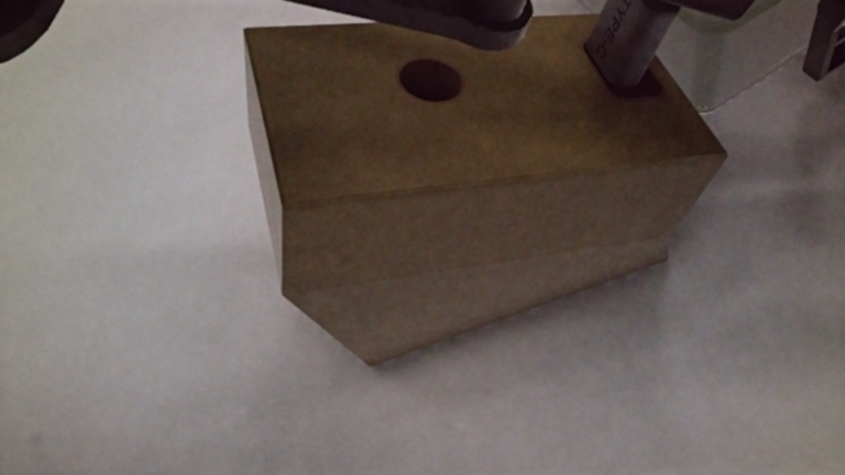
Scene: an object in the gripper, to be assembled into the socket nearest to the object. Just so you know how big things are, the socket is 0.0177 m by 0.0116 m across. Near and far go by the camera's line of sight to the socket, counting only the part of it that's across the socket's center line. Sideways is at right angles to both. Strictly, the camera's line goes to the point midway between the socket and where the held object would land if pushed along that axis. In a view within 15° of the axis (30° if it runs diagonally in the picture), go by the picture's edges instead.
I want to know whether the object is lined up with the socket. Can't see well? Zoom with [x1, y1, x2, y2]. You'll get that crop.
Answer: [530, 0, 690, 160]
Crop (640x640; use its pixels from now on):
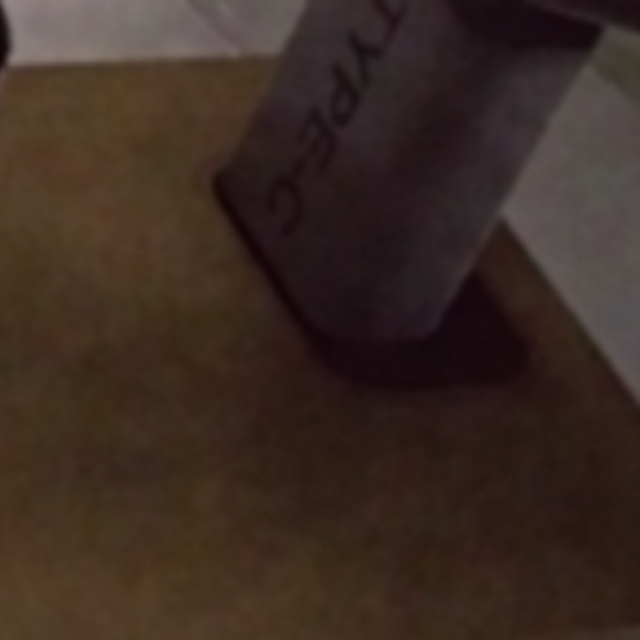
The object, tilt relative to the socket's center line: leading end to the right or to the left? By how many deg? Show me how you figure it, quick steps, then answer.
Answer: Leading end at [325, 251]
10 mm back along its center line: [417, 76]
If it were straight, that would be at [406, 76]
The difference has a component of 10.2 px to the right
At about 22.15 px/mm, that's 10.2 / 22.15 = 0.5 mm
Its tail end leans asin(0.5 / 10) = 3° that way, so its leading end points to the left
So: left, 3 degrees
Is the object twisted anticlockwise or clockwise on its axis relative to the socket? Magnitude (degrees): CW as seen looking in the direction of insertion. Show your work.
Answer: Across its leading end, its midline runs from [261, 251] to [387, 251]
Matched to the socket, that would run from [261, 251] to [387, 251]
So it's rolled about 0°
So: 0 degrees
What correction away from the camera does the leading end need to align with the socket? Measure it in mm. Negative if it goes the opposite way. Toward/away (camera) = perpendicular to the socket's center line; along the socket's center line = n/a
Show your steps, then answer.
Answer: Leading end at [325, 251], socket at [367, 269]
Gap along the axis ≈ 1.6 mm
Pushed straight in, it lands at [313, 276]
Its miss has a component of 27.5 px nearer to the camera
Scale that way ≈ 11.78 px/mm
Offset = 27.5 / 11.78 = 2.3 mm
So: 2.3
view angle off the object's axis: 59 degrees
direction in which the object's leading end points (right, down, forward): [-0.22, 0.62, 0.76]
